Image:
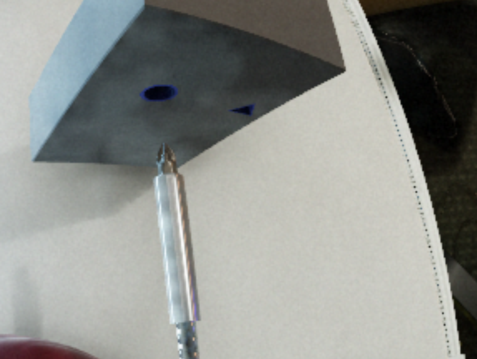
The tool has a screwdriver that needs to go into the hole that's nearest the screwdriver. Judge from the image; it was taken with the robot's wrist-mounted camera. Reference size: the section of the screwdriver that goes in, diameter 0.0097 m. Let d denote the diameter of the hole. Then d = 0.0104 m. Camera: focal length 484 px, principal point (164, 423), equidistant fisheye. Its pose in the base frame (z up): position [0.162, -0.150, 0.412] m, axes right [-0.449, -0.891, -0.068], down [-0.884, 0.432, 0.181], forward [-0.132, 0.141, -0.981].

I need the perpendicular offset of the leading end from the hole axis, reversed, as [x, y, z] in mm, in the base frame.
[-0.2, -0.4, 2.4]
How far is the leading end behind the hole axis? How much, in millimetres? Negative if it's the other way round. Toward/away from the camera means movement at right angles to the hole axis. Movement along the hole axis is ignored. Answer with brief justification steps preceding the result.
Leading end at (164, 143), hole at (159, 93)
Gap along the axis ≈ 18.3 mm
Pushed straight in, it lands at (158, 96)
Its miss has a component of 3.3 px away from the viewer
Scale that way ≈ 1.36 px/mm
Offset = 3.3 / 1.36 = 2.4 mm
So: 2.4
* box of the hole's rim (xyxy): [143, 85, 175, 100]
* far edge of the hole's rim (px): (160, 100)
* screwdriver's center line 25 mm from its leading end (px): (173, 214)
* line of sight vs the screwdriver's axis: 68 degrees
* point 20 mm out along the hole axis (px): (165, 145)
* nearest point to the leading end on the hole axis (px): (165, 140)
